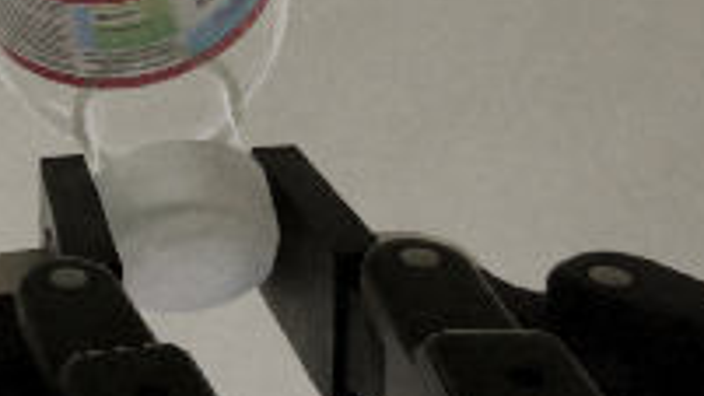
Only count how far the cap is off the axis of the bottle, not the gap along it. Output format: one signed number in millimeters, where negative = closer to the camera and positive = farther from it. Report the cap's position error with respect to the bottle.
2

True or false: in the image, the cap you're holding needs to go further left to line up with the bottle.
False

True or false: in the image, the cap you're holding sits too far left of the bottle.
True

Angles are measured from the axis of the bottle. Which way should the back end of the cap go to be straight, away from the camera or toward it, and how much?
Toward the camera, 6.7 degrees.

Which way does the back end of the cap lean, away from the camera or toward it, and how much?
Away from the camera, 6.7 degrees.

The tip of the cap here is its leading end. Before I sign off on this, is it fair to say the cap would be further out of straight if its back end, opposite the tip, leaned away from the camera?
Yes
